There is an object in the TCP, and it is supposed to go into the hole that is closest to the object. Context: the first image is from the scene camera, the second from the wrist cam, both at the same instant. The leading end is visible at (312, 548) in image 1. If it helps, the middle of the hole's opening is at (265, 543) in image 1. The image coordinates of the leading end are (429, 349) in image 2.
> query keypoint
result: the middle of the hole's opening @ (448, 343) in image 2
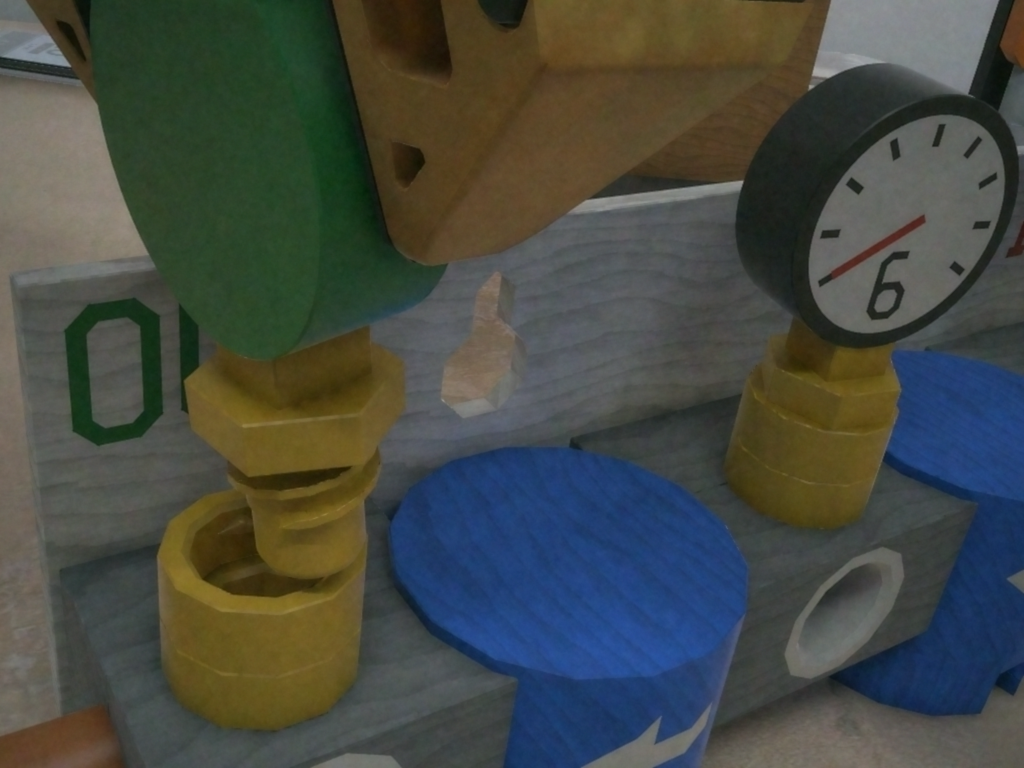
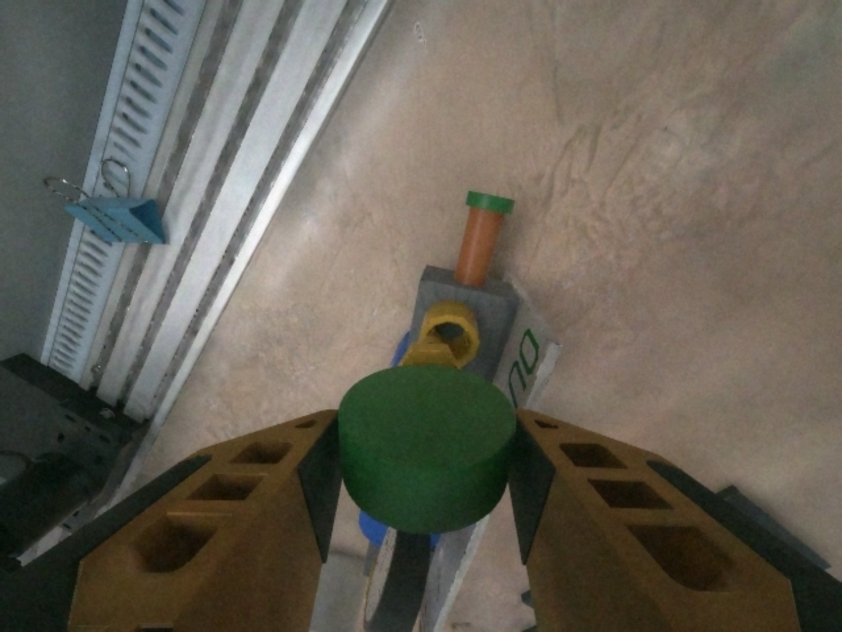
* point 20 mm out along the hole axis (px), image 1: (268, 427)
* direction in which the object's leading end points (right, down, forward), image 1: [-0.02, 0.86, 0.52]
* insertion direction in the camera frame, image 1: [-0.12, 0.86, 0.50]
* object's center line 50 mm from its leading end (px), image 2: (426, 411)
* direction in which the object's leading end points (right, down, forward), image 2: [0.05, -0.29, 0.95]
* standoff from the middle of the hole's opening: 3.9 mm
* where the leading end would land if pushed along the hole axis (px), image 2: (430, 345)
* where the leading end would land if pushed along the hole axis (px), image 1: (311, 570)
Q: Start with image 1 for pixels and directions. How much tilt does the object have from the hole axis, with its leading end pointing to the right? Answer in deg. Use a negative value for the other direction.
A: 6
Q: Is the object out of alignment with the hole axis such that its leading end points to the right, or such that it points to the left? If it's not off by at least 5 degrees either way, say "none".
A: right
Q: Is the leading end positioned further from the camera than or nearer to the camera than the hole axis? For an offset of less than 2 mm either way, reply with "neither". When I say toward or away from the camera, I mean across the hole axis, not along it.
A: nearer
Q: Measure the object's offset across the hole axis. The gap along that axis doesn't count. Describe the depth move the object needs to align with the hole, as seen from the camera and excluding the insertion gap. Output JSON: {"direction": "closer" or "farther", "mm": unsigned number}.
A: {"direction": "farther", "mm": 6.0}
